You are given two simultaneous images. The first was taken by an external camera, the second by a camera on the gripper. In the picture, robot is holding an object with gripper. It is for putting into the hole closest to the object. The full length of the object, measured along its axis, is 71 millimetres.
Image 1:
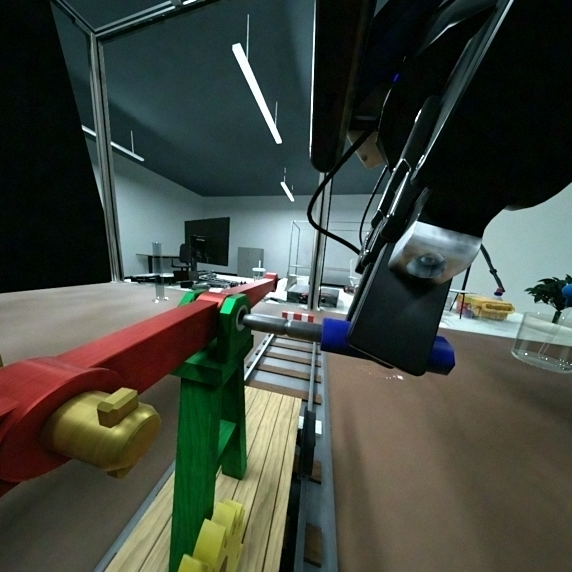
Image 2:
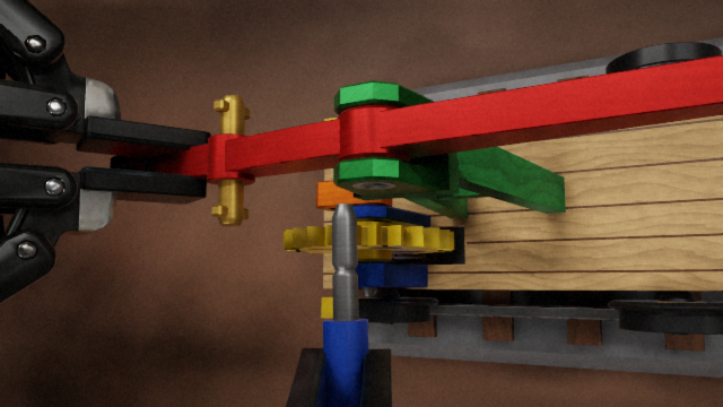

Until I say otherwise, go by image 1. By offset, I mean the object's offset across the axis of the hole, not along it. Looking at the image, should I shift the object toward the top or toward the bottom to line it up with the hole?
Shift it toward the top of the image.

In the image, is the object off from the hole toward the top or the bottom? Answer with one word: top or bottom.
bottom

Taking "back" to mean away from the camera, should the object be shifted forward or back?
back
